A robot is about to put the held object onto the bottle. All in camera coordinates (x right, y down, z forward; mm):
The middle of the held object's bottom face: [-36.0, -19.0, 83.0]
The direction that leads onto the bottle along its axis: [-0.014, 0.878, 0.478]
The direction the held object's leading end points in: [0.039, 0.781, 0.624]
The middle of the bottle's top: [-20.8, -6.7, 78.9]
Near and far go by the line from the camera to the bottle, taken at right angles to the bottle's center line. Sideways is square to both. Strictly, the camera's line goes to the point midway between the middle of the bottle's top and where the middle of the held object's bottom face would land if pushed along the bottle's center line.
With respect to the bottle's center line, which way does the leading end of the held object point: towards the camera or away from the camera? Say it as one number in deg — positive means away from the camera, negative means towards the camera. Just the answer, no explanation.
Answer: 8.5

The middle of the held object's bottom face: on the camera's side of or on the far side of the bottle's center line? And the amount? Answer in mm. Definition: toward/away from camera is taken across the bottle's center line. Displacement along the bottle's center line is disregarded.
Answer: Far side, 14.2 mm

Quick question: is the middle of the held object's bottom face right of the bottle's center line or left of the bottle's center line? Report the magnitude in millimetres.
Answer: Left, 11.2 mm

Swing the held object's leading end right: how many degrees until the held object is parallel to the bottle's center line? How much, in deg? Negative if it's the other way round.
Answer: -6.2
